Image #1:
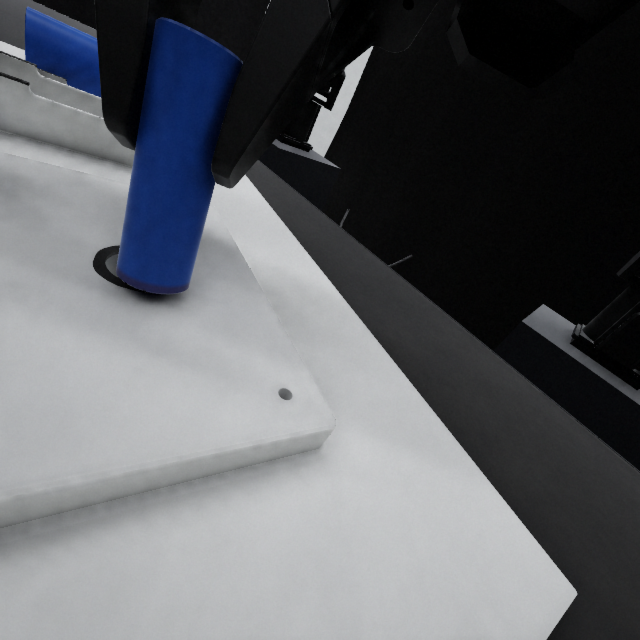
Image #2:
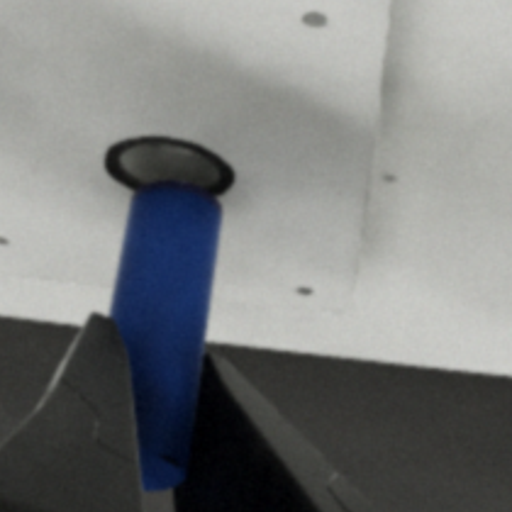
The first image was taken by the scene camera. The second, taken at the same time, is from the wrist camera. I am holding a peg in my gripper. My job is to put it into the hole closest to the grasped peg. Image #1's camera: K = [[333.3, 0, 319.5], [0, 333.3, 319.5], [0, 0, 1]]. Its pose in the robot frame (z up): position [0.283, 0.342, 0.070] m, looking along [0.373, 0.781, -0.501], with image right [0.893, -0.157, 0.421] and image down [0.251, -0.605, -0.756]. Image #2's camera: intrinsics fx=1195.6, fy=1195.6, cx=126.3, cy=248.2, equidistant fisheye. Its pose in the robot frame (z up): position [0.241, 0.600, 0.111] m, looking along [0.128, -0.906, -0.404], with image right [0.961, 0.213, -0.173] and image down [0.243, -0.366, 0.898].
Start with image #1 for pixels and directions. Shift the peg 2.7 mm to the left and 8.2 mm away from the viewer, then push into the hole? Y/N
No. Tilt the peg's tail end 9° toward the viewer, pivoting on its leading end. Then make that move, and slide it straight in.
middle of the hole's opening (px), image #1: (143, 267)
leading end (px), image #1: (154, 279)
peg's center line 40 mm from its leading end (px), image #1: (191, 100)
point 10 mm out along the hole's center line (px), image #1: (150, 233)
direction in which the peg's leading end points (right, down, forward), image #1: [-0.37, 0.85, 0.37]
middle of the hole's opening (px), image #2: (169, 170)
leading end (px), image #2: (176, 206)
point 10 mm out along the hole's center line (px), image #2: (159, 223)
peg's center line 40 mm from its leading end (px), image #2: (142, 413)
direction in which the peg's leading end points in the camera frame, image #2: [0.16, -0.82, 0.55]
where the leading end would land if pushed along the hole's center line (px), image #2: (178, 194)
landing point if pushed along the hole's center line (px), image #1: (152, 287)

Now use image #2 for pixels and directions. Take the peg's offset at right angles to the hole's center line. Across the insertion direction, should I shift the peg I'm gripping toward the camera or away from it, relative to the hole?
I should shift it toward the camera.

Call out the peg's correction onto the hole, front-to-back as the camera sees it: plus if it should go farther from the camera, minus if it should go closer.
-8.3 mm
